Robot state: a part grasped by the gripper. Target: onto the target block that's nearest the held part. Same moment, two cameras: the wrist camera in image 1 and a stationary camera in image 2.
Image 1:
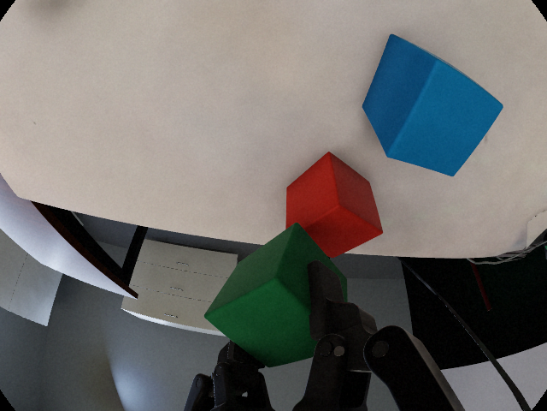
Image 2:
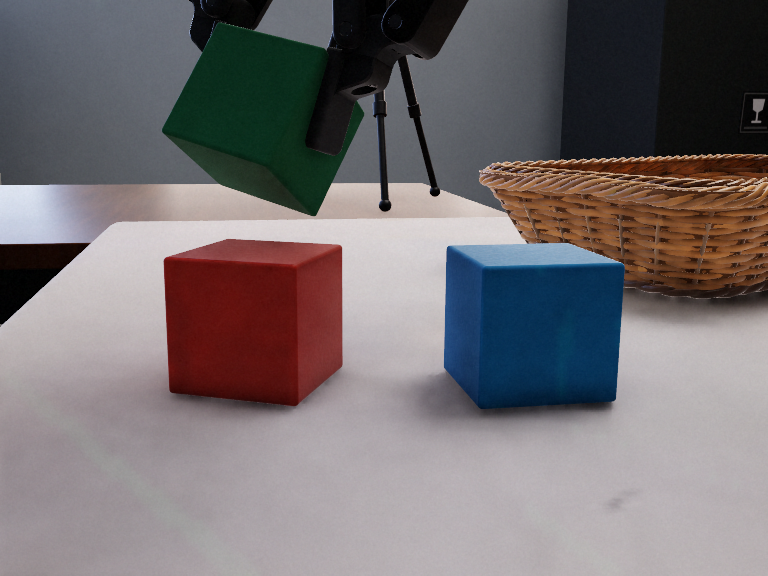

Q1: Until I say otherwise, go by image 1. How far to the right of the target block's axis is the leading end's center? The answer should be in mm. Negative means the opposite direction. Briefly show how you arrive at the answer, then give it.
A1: Leading end at (291, 271), target block at (335, 237)
Gap along the axis ≈ 24.7 mm
Pushed straight on, it lands at (292, 236)
Its miss has a component of 43.5 px left
Scale that way ≈ 1.49 px/mm
Offset = 43.5 / 1.49 = 29.2 mm
Answer: -29.2
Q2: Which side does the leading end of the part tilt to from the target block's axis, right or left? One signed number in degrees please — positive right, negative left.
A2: 6
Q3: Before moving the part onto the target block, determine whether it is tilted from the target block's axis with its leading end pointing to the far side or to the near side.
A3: far side
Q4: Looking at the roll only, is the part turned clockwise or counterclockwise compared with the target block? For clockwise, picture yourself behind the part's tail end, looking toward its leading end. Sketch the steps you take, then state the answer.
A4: Across its leading end, its midline runs from (265, 243) to (315, 295)
Matched to the target block, that would run from (261, 246) to (319, 293)
So it's rolled about 7° clockwise
Answer: clockwise
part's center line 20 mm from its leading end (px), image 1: (285, 293)
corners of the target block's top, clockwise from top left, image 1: (284, 240), (338, 205), (384, 233), (332, 259)
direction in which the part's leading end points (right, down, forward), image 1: [0.24, -0.35, 0.90]
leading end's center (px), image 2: (240, 176)
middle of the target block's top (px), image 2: (257, 250)
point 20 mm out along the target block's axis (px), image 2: (256, 195)
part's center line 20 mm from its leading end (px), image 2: (262, 132)
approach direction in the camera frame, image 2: [-0.01, 0.98, 0.20]
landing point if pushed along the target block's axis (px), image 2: (242, 239)
